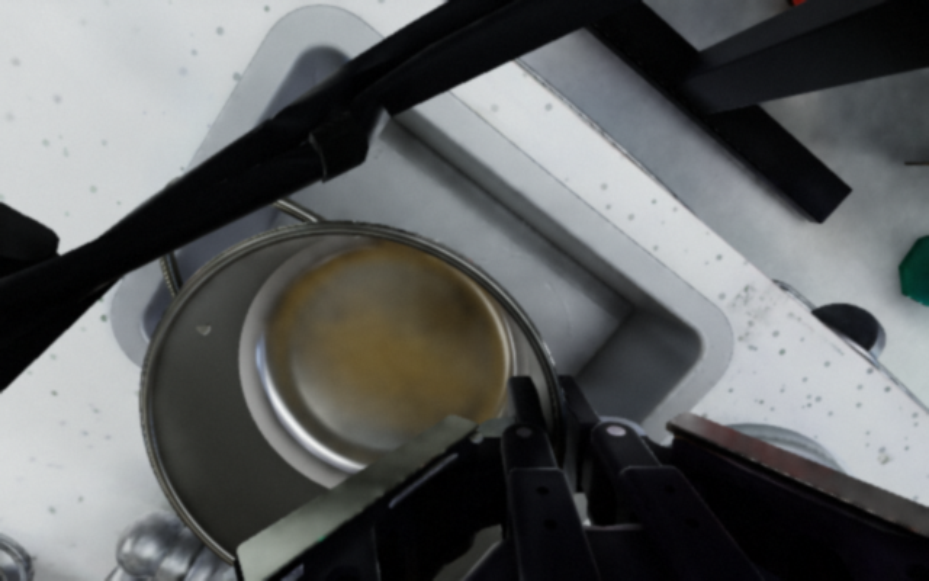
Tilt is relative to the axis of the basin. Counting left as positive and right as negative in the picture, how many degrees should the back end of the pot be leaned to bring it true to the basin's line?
-4°
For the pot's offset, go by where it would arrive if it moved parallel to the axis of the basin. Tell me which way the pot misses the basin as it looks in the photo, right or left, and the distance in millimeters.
Left, 13 millimeters
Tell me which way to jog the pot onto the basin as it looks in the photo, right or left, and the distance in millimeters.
Right, 13 millimeters
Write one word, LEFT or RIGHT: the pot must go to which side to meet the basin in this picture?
RIGHT
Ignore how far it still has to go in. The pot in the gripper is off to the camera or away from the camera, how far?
Away from the camera, 6 mm.
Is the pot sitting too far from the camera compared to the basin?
Yes
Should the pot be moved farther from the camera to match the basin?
No
